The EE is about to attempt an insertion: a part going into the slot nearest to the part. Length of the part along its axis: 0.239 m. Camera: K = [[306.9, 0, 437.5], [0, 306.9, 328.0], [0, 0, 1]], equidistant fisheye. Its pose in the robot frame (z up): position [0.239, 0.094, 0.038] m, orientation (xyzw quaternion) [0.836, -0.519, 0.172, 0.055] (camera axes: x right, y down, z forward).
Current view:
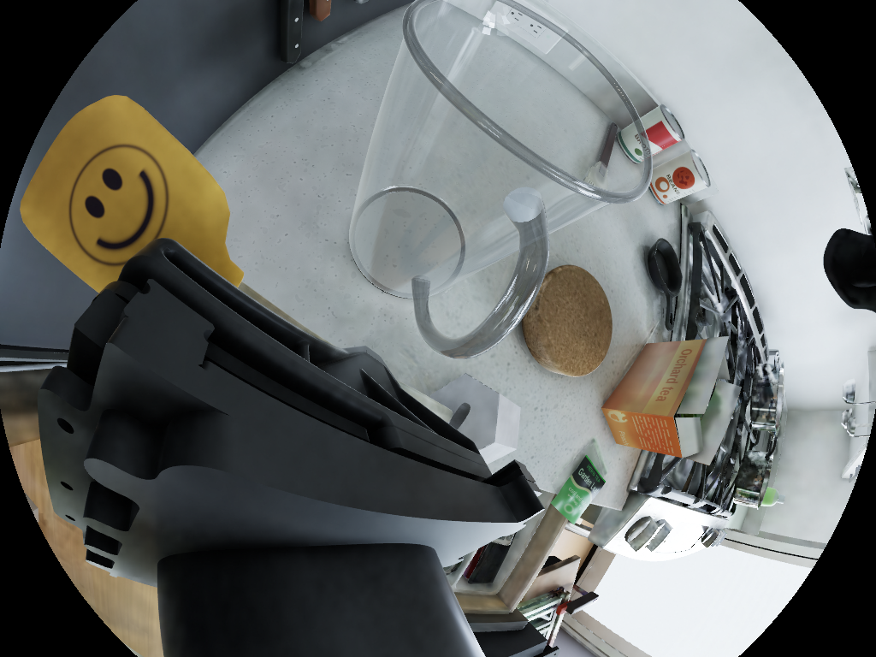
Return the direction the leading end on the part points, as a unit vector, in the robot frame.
[-0.06, -0.84, -0.53]
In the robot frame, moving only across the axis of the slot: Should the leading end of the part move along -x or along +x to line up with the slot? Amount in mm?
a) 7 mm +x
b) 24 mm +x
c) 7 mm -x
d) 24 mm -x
a
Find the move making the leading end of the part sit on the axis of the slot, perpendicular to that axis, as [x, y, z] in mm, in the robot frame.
[6.8, -1.1, 1.8]
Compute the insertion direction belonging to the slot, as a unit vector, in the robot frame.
[0.00, -0.86, -0.52]
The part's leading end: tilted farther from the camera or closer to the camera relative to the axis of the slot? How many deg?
1° farther
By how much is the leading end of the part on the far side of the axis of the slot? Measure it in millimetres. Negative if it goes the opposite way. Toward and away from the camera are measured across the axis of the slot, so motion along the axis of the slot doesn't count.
2
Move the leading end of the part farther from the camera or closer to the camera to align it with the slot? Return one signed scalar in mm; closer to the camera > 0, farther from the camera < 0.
2
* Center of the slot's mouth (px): (459,416)
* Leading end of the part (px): (445,422)
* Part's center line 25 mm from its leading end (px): (424,411)
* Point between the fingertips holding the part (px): (357,363)
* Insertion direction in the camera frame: [0.55, 0.43, 0.71]
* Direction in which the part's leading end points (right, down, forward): [0.50, 0.49, 0.71]
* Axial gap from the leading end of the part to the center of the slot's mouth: 10 mm
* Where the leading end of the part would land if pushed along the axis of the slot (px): (453,424)
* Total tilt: 4°
